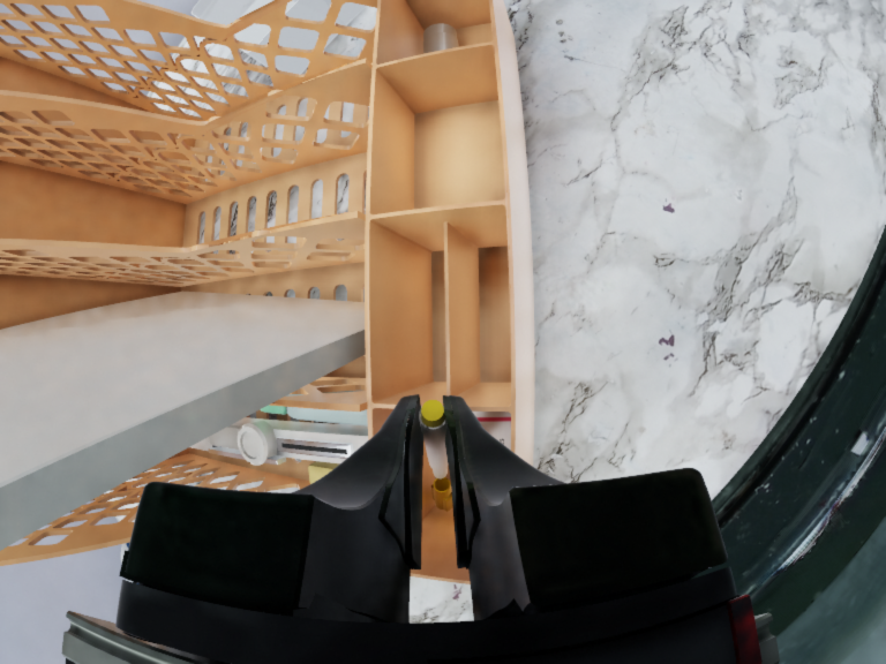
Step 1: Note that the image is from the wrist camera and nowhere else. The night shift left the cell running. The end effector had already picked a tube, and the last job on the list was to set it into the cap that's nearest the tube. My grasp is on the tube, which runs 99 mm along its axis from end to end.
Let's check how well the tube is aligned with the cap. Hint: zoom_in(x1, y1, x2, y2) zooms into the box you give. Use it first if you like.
zoom_in(390, 400, 510, 520)
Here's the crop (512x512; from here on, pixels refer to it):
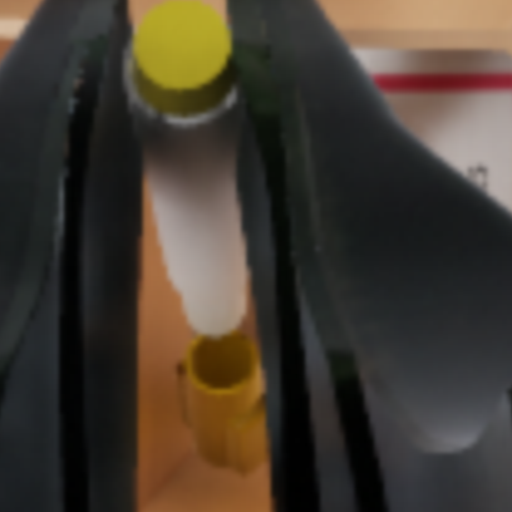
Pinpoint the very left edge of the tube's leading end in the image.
(185, 310)
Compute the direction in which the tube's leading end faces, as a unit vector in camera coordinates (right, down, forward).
[0.02, 0.51, 0.86]
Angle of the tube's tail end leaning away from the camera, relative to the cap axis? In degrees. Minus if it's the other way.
-13.8
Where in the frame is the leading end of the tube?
(215, 308)
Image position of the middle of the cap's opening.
(221, 360)
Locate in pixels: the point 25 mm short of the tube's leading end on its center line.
(209, 265)
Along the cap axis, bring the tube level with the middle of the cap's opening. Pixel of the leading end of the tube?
(217, 340)
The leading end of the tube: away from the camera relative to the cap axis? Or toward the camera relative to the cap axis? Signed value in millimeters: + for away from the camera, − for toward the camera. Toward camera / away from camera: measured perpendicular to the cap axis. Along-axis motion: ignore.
3.0
